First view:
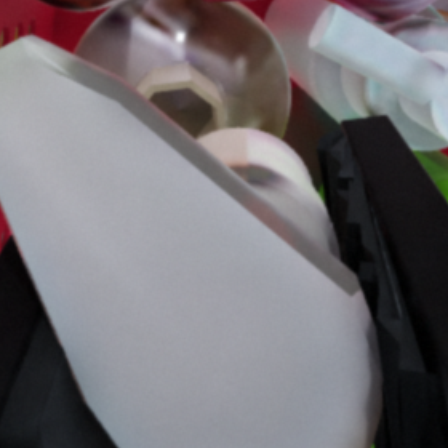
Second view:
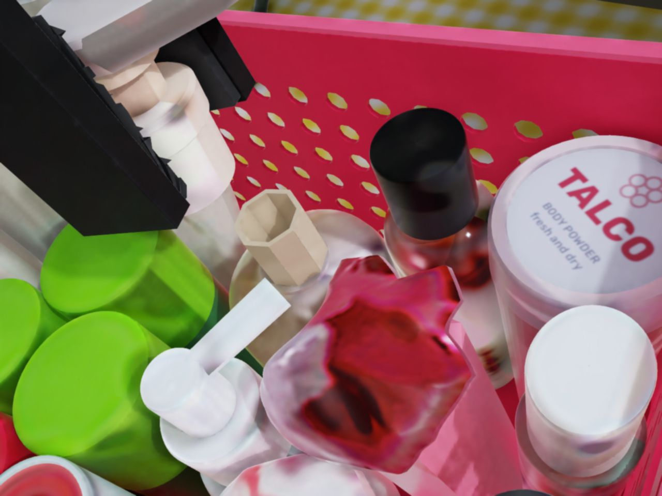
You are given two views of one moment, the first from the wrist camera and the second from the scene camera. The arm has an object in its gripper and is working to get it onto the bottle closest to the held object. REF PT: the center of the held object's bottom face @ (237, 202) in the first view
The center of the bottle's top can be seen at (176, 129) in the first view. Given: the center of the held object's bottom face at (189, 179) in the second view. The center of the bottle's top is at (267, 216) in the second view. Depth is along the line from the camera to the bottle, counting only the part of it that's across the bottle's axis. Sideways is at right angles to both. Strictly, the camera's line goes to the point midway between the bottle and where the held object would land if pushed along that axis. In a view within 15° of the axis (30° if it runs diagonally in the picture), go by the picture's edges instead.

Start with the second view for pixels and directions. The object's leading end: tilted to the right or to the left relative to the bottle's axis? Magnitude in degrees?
left, 3 degrees

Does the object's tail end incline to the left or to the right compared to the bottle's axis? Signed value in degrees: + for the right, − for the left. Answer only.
3

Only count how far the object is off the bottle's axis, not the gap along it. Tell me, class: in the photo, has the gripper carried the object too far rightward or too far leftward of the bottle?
It has carried it too far leftward.

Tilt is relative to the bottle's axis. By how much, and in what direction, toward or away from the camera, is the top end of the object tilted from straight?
4° away from the camera

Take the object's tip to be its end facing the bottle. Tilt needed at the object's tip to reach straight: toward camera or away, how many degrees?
Away, 4°

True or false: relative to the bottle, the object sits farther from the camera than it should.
False

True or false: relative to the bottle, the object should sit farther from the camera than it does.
True

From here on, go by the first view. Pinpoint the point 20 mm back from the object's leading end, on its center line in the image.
(240, 261)

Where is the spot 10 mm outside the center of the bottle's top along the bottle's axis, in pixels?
(177, 143)

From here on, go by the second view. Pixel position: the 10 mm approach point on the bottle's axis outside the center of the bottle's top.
(252, 195)

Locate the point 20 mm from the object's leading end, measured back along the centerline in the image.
(146, 117)

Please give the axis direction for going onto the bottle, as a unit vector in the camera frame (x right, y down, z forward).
[0.33, 0.53, 0.78]

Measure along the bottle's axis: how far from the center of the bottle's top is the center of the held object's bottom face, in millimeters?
27.2 mm

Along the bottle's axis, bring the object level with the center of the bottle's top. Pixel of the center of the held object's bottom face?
(239, 241)

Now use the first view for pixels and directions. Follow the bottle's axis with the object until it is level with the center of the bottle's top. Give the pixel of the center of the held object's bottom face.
(223, 153)
